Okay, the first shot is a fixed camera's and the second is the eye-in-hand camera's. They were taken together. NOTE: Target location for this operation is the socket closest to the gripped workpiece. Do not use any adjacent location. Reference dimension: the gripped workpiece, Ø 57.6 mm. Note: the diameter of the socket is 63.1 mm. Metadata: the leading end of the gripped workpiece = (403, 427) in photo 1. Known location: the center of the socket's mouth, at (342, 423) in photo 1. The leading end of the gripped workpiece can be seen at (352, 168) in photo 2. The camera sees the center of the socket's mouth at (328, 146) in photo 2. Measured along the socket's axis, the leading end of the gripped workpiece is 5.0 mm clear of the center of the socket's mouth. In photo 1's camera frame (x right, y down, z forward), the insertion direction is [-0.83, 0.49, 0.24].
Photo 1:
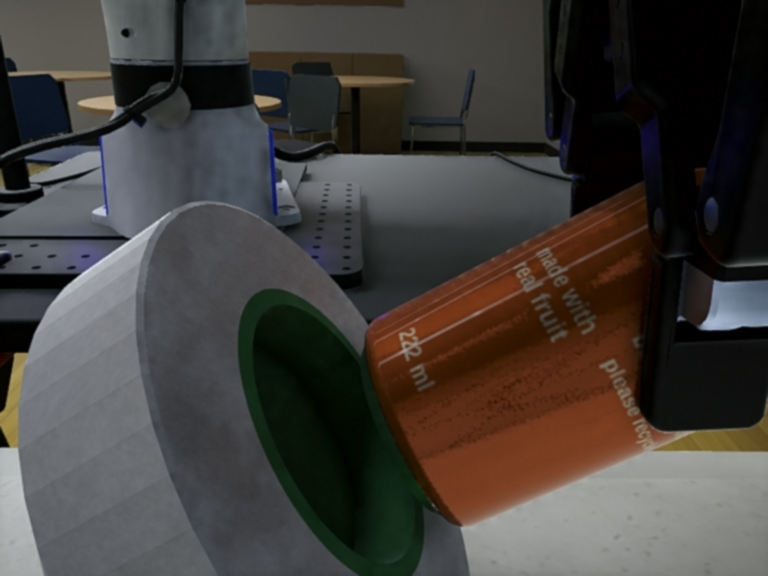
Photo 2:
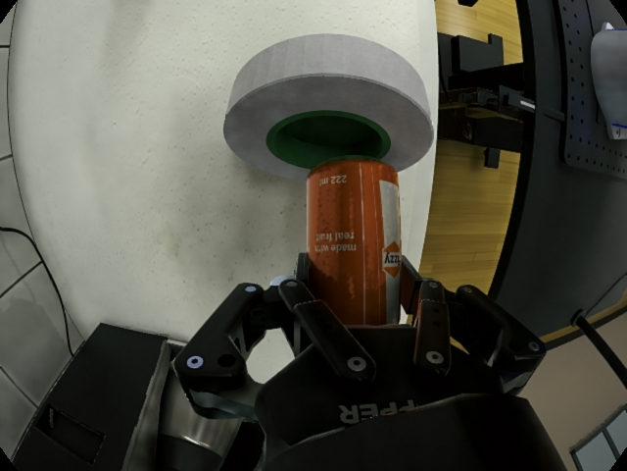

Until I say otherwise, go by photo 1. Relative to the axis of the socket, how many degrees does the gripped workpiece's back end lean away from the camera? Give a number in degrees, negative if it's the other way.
4

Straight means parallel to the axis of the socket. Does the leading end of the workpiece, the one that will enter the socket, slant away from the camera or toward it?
toward

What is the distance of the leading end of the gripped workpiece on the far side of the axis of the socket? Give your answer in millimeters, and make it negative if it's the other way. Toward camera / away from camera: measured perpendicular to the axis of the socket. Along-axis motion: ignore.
23.4

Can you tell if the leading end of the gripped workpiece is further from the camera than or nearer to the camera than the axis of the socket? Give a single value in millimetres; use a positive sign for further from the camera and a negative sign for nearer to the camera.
23.4

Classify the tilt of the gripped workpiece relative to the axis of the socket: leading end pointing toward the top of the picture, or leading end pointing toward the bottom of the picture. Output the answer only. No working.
up
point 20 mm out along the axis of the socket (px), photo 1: (415, 384)
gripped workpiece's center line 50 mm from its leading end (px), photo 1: (580, 344)
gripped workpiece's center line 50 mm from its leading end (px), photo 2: (353, 247)
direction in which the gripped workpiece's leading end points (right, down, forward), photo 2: [0.01, -1.00, 0.09]
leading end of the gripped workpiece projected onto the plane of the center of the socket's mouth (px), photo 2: (352, 161)
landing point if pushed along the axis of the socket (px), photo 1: (387, 435)
